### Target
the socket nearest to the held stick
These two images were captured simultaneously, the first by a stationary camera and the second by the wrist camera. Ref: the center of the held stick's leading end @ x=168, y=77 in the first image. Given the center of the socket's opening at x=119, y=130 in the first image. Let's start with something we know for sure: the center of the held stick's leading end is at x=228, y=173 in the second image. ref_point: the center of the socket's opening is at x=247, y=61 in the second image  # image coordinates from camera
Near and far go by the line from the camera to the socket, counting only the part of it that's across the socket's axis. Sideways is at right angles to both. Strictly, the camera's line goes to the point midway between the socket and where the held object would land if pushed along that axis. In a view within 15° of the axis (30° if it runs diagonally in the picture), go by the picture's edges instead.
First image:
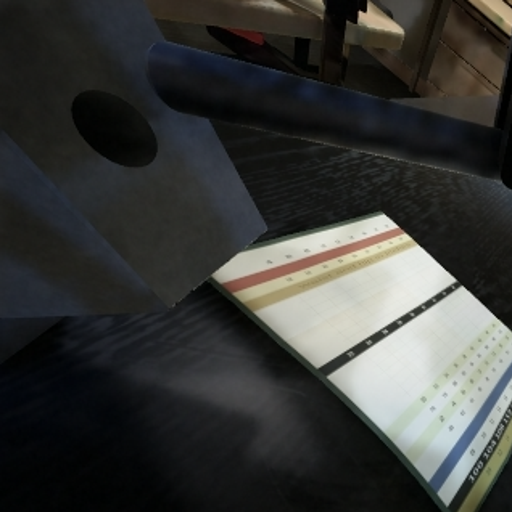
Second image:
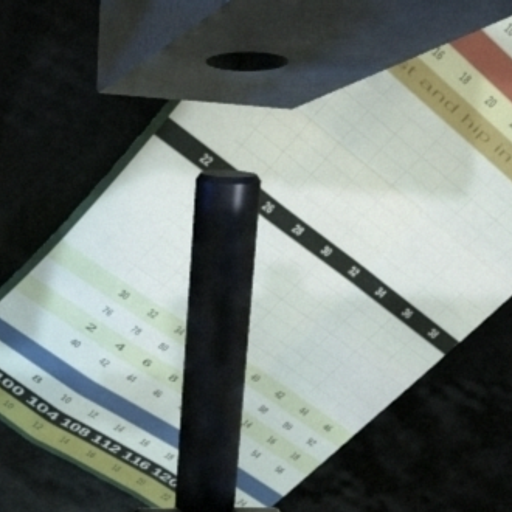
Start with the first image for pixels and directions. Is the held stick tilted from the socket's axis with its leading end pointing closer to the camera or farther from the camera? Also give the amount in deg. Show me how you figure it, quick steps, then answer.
If it were straight, the held stick would be seen about 51° from end-on
It's seen about 57° from end-on
Its rear end leans 57 - 51 = 6° farther from the camera, so its leading end points closer to the camera
So: 6° closer

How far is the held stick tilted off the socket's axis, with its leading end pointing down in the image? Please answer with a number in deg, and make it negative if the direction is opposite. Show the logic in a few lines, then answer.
Leading end at x=168, y=77
30 mm back along its center line: x=402, y=132
If it were straight, that would be at x=394, y=76
The difference has a component of 56.7 px down in the image
At about 7.81 px/mm, that's 56.7 / 7.81 = 7.3 mm
Its rear end leans asin(7.3 / 30) = 14° that way, so its leading end points up in the image
So: -14

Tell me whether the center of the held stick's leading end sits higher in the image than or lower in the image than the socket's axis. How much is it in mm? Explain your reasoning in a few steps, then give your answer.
Leading end at x=168, y=77, socket at x=119, y=130
Gap along the axis ≈ 15.8 mm
Pushed straight in, it lands at x=41, y=77
Its miss has a component of 63.4 px up in the image
Scale that way ≈ 9.44 px/mm
Offset = 63.4 / 9.44 = 6.7 mm
So: 6.7 mm higher

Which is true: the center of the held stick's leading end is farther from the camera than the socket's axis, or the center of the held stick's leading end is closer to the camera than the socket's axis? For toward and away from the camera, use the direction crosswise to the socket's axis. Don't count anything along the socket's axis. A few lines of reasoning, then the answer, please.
The first image: leading end at x=168, y=77, socket at x=119, y=130
The second image: leading end at x=228, y=173, socket at x=247, y=61
Let g be the gap along the axis, d the offset away from the first image's camera, and s the offset downward in the first image
s ≈ -6.7 mm
In the first image it looks 7.0 mm out along the axis: 0.71 g + 0.71 d + 0.04 s = 7.0
In the second image it looks -1.6 mm across the axis (right is positive): 0.88 d - 0.48 s = -1.6
Solving: g = 15.7 mm, d = -5.5 mm
So: Closer
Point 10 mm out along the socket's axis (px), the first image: x=185, y=130
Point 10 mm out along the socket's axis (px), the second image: x=243, y=138
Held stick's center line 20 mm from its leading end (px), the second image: x=217, y=327
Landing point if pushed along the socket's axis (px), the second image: x=235, y=45

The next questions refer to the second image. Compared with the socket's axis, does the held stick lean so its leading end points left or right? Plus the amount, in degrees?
1° right
